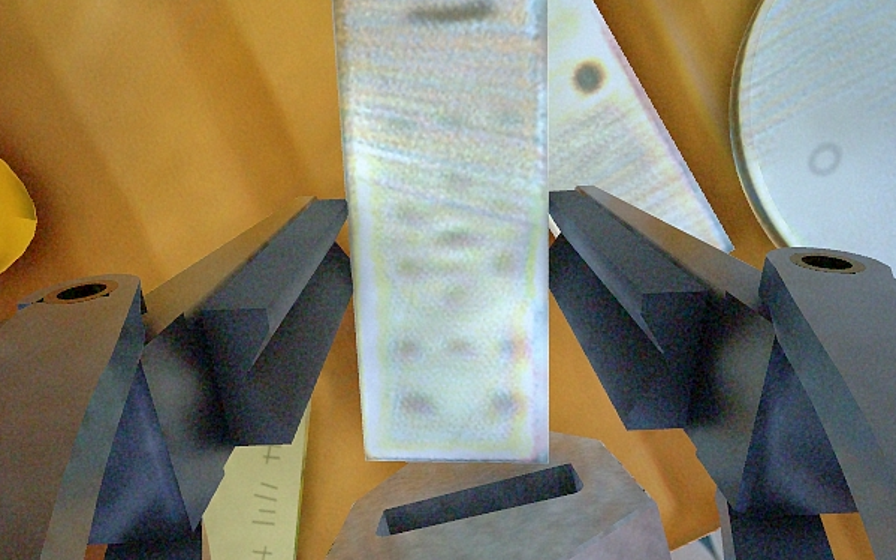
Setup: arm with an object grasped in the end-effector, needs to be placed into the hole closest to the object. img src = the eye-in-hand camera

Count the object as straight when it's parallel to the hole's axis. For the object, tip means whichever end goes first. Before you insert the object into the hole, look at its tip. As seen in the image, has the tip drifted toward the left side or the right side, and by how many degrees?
The left side, 12 degrees

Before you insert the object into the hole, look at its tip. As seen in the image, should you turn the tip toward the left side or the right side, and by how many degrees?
The right side, 12 degrees

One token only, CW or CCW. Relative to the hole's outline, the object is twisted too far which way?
CW

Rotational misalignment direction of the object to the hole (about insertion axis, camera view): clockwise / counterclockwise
clockwise

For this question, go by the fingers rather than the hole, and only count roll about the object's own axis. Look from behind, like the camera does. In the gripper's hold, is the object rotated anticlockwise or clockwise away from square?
It's rotated clockwise by 6 degrees.

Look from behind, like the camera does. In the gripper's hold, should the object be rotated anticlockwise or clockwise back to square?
It should be rotated anticlockwise by 6 degrees.

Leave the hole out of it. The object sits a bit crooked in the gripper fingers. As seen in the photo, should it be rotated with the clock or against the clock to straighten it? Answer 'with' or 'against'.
against

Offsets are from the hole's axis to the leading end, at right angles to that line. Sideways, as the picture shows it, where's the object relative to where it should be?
Too far left

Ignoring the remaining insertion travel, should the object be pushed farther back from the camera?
No.

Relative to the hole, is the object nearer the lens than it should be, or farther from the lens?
Farther

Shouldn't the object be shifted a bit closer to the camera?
Yes

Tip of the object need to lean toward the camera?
Yes

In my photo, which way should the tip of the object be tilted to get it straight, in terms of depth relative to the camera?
Toward the camera

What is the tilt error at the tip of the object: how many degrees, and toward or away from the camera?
8° away from the camera
